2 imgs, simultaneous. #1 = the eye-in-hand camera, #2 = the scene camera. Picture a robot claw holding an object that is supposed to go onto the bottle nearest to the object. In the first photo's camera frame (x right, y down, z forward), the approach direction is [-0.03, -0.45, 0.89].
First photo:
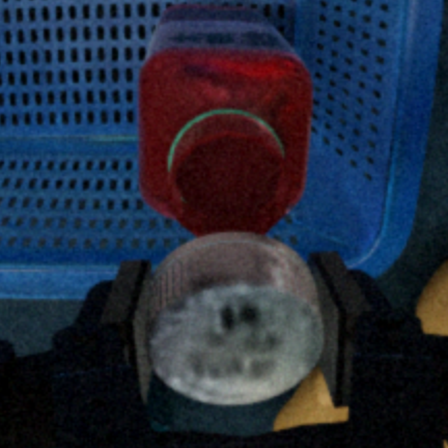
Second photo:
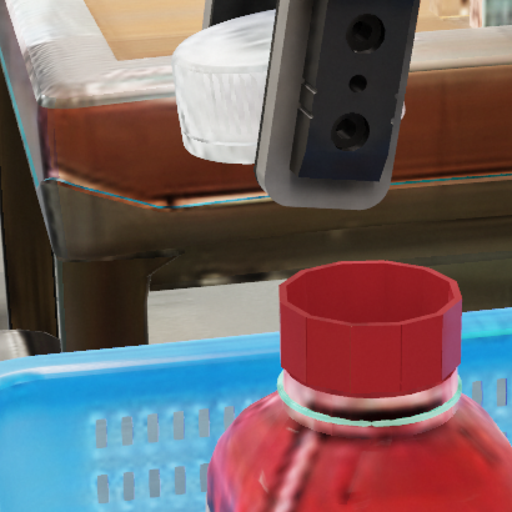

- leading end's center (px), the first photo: [231, 300]
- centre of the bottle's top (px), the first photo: [229, 190]
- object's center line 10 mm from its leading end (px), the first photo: [233, 329]
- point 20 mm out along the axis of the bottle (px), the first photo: [234, 223]
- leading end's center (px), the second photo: [293, 123]
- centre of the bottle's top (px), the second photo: [369, 291]
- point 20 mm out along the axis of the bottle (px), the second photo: [369, 189]
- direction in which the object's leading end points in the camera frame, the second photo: [0.18, 0.91, 0.37]
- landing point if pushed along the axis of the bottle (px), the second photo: [295, 296]
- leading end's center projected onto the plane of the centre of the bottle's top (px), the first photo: [225, 235]
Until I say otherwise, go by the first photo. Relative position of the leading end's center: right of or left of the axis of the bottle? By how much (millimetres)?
2.7 mm left
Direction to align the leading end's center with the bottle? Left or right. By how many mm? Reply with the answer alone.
2.7 mm right
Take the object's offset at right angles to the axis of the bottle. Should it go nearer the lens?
Yes
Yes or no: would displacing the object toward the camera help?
Yes
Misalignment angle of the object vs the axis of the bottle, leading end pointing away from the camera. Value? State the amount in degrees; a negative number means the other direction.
-8
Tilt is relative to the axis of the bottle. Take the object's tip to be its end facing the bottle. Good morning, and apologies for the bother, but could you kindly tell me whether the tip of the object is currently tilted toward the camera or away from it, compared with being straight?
Toward
